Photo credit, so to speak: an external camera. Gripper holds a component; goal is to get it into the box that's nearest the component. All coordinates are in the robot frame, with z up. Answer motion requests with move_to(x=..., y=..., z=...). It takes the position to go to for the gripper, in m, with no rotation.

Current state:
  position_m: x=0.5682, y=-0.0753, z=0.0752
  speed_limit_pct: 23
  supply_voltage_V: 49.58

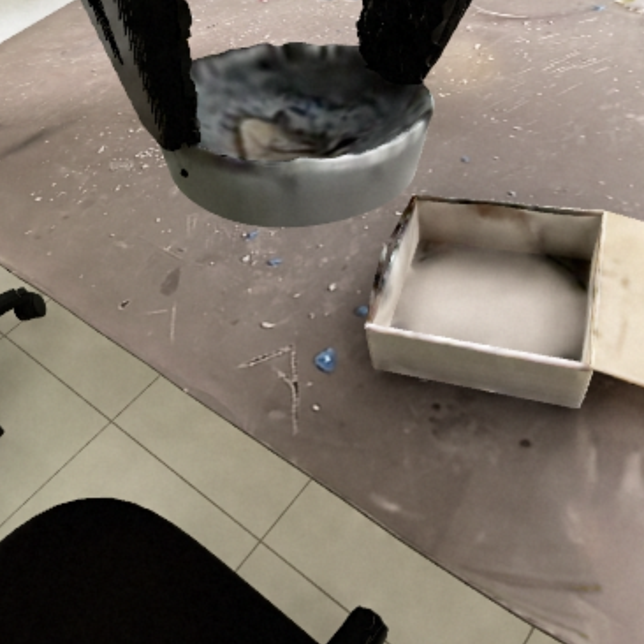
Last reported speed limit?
23%
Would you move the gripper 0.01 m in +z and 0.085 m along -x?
move_to(x=0.4832, y=-0.0753, z=0.0852)
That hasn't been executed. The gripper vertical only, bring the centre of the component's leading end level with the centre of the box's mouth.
move_to(x=0.5682, y=-0.0753, z=0.0300)
